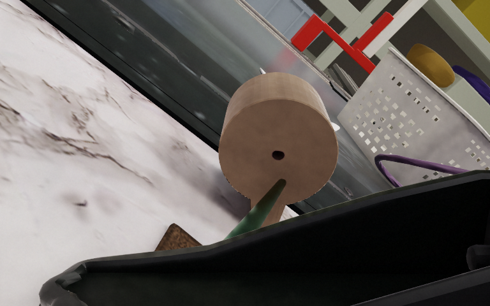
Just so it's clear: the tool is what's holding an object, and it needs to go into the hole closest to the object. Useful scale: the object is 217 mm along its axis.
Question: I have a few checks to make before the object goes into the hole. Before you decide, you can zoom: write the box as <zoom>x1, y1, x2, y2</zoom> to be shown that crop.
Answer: <zoom>210, 120, 330, 240</zoom>
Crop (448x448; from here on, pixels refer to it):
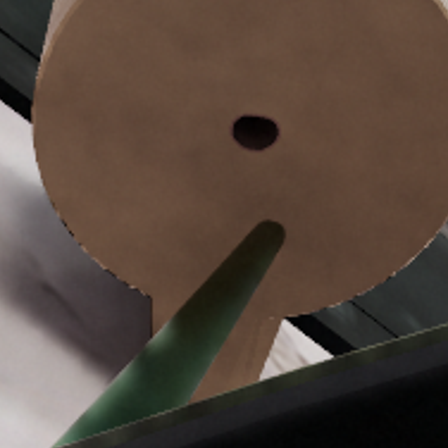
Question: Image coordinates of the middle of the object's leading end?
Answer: [273, 228]
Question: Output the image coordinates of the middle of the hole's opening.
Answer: [254, 133]
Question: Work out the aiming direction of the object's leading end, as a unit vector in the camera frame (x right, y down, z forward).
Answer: [0.31, -0.27, 0.91]
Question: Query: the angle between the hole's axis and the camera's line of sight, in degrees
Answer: 26°
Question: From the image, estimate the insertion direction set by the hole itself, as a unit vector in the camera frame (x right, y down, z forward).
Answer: [0.04, -0.44, 0.90]
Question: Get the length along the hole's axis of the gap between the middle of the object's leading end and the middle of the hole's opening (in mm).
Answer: 15.3 mm
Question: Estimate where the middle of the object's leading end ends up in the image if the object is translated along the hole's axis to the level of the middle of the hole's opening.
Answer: [266, 155]
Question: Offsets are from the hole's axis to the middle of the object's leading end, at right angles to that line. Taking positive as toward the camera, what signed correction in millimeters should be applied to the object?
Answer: +2.7 mm
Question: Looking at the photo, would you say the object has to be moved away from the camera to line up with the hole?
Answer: No
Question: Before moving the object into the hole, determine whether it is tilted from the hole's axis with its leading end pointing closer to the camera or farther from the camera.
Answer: Farther
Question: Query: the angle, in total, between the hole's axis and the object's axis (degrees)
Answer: 19°
